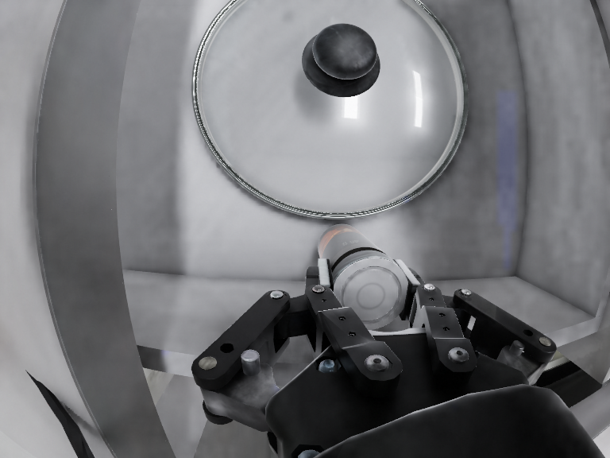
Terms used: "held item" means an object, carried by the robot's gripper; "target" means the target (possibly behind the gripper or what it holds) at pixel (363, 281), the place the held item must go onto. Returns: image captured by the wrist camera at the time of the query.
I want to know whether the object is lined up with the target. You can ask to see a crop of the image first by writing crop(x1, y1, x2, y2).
crop(280, 200, 410, 330)
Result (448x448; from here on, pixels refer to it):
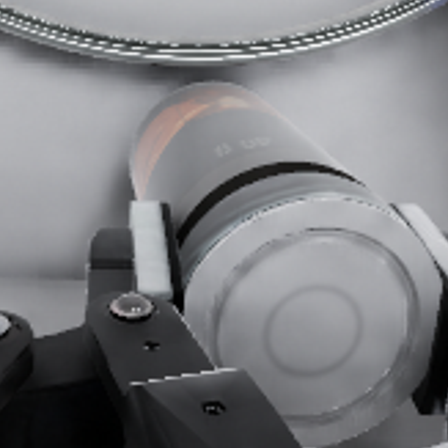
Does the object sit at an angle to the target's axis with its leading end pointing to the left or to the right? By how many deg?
right, 1°
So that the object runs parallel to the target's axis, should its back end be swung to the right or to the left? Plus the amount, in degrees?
right, 1°
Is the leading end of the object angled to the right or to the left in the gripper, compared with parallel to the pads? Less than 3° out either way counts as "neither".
neither
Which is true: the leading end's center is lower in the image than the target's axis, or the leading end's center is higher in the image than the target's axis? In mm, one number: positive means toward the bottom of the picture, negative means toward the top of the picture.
-0.3
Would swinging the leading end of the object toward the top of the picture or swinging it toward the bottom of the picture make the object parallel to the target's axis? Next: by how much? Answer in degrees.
down, 3°
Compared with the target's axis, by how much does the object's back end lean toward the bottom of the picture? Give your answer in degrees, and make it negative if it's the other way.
3
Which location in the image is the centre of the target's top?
(286, 281)
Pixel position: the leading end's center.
(295, 296)
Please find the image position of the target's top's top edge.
(293, 160)
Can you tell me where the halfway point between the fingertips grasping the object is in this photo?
(268, 249)
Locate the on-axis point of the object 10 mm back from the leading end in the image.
(309, 324)
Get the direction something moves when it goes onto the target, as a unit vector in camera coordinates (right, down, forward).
[-0.02, -0.17, 0.99]
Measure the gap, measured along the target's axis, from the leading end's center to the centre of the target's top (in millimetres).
7.5 mm
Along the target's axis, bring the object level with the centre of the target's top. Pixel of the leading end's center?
(285, 279)
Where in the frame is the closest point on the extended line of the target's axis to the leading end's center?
(297, 298)
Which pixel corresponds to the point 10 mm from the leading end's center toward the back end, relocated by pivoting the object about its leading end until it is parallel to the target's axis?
(310, 320)
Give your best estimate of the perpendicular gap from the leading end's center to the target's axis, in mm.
0.4 mm
